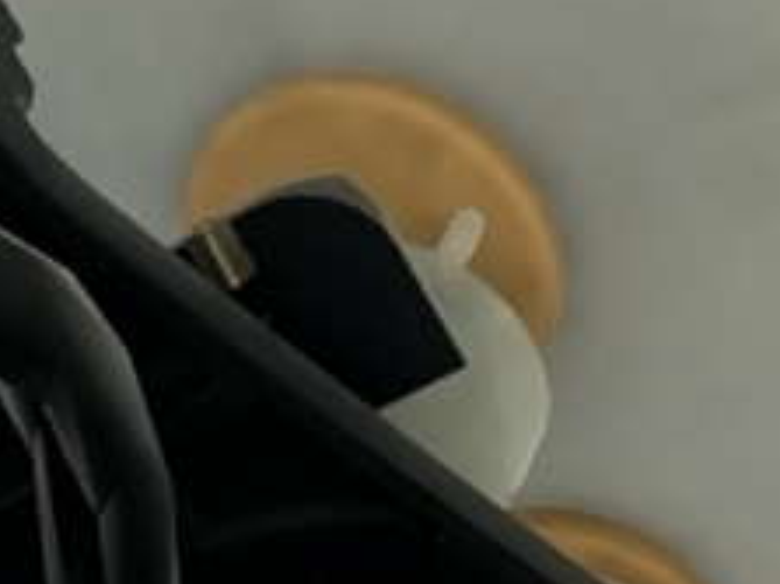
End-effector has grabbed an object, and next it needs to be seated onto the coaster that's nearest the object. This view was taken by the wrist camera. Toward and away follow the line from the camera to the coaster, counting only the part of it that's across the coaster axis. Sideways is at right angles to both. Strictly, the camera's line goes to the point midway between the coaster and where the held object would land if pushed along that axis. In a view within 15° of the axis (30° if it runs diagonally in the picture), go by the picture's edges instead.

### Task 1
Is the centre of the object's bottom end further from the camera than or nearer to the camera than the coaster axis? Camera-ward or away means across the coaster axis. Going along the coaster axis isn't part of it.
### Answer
further
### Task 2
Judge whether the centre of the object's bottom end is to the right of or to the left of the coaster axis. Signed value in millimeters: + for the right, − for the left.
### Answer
+14.5
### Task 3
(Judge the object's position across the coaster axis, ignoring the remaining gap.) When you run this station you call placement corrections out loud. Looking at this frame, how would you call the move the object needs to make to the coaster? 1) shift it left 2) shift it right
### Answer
1
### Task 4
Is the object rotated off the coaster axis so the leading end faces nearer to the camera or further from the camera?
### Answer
further
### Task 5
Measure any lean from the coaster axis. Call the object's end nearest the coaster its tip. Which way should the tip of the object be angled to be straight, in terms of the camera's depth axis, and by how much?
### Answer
Toward the camera, 2°
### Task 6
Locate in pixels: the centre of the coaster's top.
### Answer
(358, 272)
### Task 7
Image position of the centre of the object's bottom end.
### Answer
(391, 374)
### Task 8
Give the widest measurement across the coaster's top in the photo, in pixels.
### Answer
397 px
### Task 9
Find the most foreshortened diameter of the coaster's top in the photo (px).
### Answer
309 px
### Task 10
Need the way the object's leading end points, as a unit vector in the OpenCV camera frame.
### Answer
[0.28, -0.51, 0.82]
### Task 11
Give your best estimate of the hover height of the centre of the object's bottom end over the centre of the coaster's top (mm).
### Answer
17.1 mm
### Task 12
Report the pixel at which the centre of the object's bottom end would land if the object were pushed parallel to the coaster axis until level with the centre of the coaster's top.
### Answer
(422, 319)
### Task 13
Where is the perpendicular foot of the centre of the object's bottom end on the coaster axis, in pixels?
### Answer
(322, 324)
